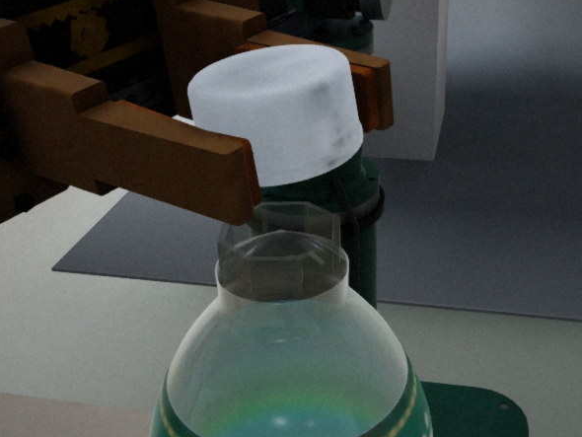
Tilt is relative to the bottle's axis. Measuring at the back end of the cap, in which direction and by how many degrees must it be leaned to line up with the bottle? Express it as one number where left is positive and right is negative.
-7°

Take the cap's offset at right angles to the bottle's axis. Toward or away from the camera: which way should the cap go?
Away from the camera

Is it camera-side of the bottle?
Yes.

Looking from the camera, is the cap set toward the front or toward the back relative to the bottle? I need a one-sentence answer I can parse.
It is set toward the front.

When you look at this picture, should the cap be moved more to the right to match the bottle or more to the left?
left

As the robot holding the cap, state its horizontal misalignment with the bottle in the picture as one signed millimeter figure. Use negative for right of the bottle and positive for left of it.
-1.3 mm
